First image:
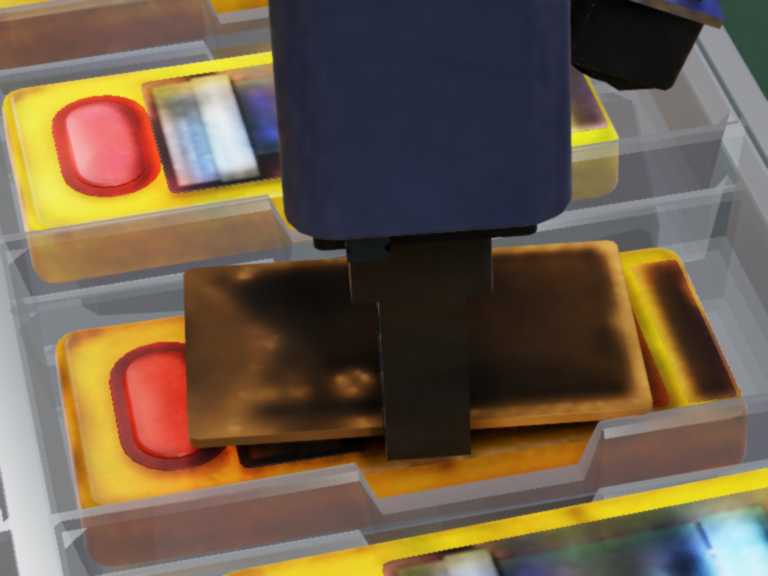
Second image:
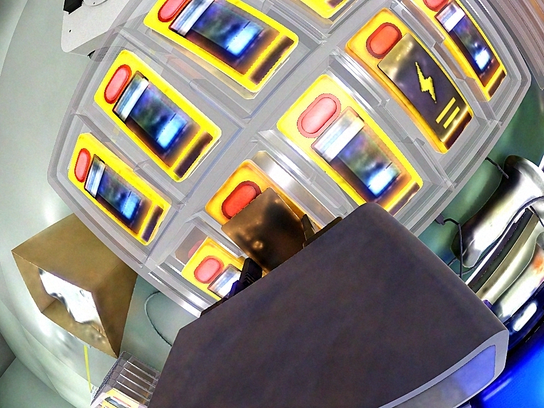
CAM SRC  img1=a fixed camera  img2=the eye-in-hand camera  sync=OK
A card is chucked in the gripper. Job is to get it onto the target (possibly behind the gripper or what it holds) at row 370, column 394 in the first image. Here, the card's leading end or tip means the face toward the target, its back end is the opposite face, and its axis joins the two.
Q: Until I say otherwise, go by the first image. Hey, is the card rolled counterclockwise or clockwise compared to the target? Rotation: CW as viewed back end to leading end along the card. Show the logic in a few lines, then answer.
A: Across its leading end, its midline runs from [186, 359] to [634, 329]
Matched to the target, that would run from [188, 375] to [629, 313]
So it's rolled about 7° clockwise
Final answer: clockwise
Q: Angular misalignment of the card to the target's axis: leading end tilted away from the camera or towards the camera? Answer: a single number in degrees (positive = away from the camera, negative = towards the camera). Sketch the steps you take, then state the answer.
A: Leading end at [410, 344]
10 mm back along its center line: [409, 302]
If it were straight, that would be at [409, 303]
The difference has a component of 0.4 px away from the camera
At about 3.15 px/mm, that's 0.4 / 3.15 = 0.1 mm
Its back end leans asin(0.1 / 10) = 1° that way, so its leading end points towards the camera
Final answer: -1
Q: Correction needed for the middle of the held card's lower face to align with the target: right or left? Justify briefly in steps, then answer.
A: Leading end at [410, 344], target at [394, 370]
Gap along the axis ≈ 8.6 mm
Pushed straight on, it lands at [412, 378]
Its miss has a component of 17.5 px right
Scale that way ≈ 5.11 px/mm
Offset = 17.5 / 5.11 = 3.4 mm
Final answer: left
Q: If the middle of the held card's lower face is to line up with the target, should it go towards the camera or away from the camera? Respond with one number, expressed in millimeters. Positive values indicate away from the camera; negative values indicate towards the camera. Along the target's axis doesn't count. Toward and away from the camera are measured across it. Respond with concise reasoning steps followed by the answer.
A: The first image: leading end at [410, 344], target at [394, 370]
The second image: leading end at [279, 244], target at [280, 235]
Let g be the gap along the axis, d the offset away from the first image's camera, and s the offset to the right in the first image
s ≈ 3.4 mm
In the first image it looks 4.9 mm out along the axis: 0.78 g + 0.62 d = 4.9
In the second image it looks 8.0 mm out along the axis: 0.46 g - 0.56 d + 0.69 s = 8.0
Solving: g = 8.7 mm, d = -3.0 mm
Final answer: 3.0
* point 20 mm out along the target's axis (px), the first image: [390, 288]
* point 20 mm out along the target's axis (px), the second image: [279, 246]
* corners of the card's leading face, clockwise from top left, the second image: [220, 227], [270, 185], [335, 259], [286, 290]
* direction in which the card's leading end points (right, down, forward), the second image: [0.03, -0.34, 0.94]
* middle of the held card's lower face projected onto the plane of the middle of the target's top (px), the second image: [279, 239]
